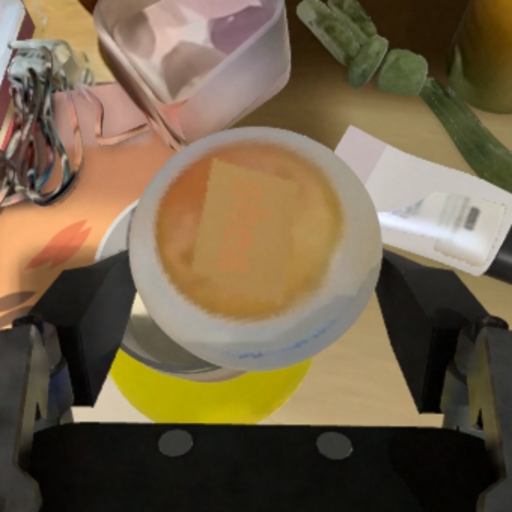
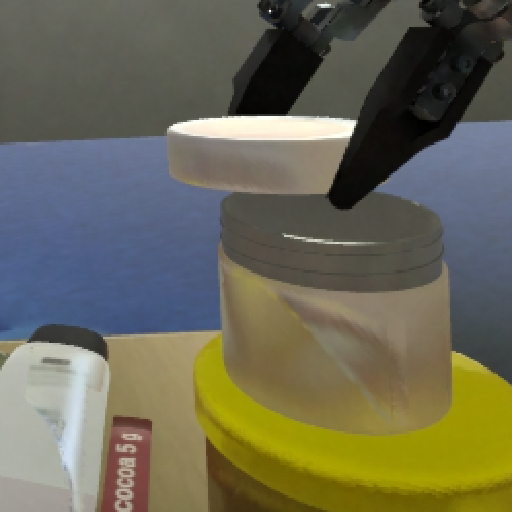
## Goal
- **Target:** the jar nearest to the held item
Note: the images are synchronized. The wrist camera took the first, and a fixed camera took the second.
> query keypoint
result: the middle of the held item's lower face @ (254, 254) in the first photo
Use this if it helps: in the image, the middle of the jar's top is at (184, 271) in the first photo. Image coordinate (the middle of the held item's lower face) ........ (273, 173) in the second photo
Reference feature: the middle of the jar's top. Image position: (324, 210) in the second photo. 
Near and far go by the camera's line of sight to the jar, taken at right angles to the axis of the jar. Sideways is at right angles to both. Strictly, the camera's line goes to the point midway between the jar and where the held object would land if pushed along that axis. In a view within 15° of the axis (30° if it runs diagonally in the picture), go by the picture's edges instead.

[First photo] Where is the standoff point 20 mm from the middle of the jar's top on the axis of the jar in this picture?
(169, 253)
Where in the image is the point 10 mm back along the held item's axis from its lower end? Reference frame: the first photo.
(253, 244)
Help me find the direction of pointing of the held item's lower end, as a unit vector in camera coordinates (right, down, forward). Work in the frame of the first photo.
[0.05, 0.27, 0.96]
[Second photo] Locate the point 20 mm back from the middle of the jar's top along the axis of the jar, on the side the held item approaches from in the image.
(321, 147)
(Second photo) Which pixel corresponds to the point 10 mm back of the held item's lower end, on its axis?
(271, 144)
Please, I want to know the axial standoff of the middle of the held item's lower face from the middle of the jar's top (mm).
6.5 mm
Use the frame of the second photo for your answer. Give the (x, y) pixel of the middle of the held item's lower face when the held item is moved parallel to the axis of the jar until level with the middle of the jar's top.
(274, 192)
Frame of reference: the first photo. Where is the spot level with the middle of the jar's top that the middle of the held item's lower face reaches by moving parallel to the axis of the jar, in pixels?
(255, 260)
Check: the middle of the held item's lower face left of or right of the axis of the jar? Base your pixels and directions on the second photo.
Left
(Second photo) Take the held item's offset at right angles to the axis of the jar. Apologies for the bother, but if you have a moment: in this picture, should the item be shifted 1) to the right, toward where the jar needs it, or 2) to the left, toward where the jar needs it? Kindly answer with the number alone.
1
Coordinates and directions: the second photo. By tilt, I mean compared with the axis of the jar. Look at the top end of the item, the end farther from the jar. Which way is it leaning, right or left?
Left
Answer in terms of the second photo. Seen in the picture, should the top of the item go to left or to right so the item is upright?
right
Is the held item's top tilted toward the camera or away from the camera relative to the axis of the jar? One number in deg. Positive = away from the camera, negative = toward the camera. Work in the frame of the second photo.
+4.0
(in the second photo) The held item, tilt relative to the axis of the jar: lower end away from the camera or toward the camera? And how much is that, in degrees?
Toward, 4.0°
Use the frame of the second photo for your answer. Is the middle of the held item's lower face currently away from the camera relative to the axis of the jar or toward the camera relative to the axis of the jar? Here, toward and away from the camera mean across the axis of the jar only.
Away
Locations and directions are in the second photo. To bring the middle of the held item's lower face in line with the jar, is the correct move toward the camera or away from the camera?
Toward
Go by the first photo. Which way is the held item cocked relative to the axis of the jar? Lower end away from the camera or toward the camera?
Away
